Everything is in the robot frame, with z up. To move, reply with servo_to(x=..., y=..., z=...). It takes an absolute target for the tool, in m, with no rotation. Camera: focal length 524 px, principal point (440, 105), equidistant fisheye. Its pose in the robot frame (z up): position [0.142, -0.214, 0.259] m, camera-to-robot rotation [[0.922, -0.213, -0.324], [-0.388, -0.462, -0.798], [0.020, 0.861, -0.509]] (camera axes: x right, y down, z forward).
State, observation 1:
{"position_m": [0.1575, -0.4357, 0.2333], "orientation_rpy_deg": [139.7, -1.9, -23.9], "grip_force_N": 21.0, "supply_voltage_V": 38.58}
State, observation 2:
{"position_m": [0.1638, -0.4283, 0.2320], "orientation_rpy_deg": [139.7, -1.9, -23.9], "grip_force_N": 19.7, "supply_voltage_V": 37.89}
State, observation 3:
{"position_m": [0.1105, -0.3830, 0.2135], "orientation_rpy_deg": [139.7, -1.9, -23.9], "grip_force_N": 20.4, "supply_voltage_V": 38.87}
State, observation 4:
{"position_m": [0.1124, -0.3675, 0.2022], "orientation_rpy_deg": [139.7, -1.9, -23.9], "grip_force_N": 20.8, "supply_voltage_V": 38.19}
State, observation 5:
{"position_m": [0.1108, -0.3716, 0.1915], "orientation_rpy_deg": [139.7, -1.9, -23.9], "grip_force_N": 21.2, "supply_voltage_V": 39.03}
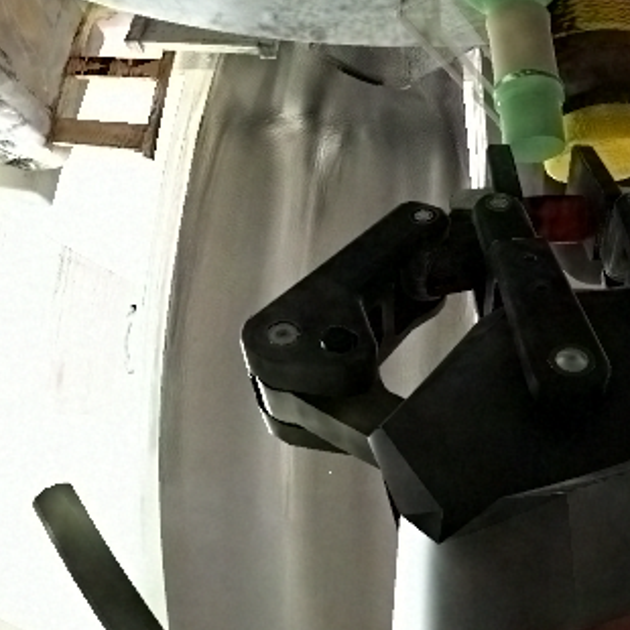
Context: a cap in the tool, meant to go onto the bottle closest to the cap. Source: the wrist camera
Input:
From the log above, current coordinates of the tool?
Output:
[0.1108, -0.3716, 0.1915]
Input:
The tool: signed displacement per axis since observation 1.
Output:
[-0.0467, 0.0641, -0.0418]
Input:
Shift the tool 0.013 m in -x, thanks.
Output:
servo_to(x=0.0978, y=-0.3716, z=0.1915)
